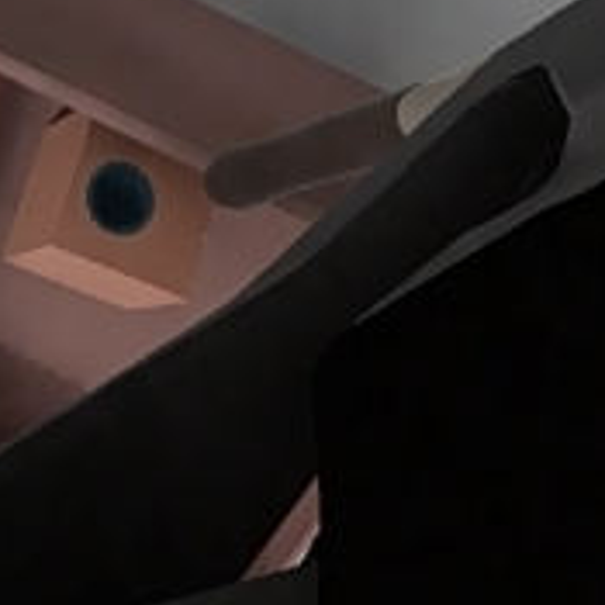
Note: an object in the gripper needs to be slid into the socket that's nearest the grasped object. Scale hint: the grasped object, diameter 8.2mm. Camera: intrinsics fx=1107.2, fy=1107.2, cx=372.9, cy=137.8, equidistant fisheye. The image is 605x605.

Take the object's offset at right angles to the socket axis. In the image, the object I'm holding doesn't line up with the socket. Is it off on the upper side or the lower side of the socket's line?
lower

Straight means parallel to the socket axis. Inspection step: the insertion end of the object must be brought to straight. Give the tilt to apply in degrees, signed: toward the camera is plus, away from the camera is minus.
5°

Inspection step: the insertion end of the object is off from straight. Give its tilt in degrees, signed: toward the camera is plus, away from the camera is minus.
-5°

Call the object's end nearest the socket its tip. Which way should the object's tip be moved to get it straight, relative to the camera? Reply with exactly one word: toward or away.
toward

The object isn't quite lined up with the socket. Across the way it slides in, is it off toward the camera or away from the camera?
away

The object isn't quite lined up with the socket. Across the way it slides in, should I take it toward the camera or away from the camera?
toward
